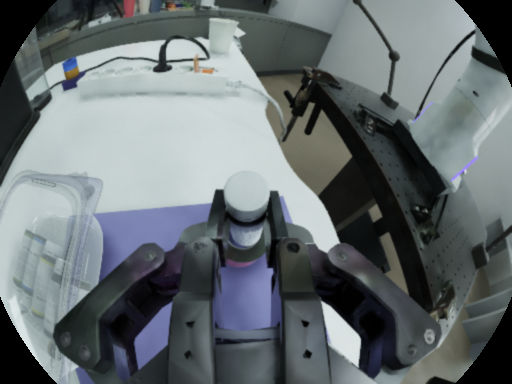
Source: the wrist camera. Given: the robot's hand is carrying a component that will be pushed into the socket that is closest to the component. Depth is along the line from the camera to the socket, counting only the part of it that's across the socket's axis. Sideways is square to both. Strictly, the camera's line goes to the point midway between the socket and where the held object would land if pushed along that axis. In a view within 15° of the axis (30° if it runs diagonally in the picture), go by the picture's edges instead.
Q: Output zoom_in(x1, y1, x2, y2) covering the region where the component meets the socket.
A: zoom_in(190, 170, 310, 290)
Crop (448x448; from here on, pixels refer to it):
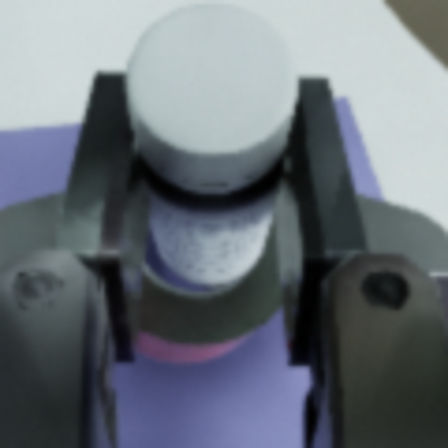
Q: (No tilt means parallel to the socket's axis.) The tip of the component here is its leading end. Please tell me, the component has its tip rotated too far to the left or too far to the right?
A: Too far to the right.
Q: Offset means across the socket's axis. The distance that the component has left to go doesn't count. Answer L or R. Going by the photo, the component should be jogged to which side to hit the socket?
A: L
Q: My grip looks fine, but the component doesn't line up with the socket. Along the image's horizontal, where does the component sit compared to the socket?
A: To the right of it.
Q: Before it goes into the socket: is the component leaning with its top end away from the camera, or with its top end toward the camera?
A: toward
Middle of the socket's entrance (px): (194, 234)
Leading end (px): (210, 235)
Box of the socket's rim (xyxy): [136, 181, 251, 290]
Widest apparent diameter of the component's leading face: 106 px
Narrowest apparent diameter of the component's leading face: 102 px
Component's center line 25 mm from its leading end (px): (210, 202)
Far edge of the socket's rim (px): (218, 187)
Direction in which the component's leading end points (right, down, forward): [-0.05, 0.45, 0.89]
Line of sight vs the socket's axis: 22.9°
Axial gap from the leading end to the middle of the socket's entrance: 4.8 mm
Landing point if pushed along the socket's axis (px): (206, 242)
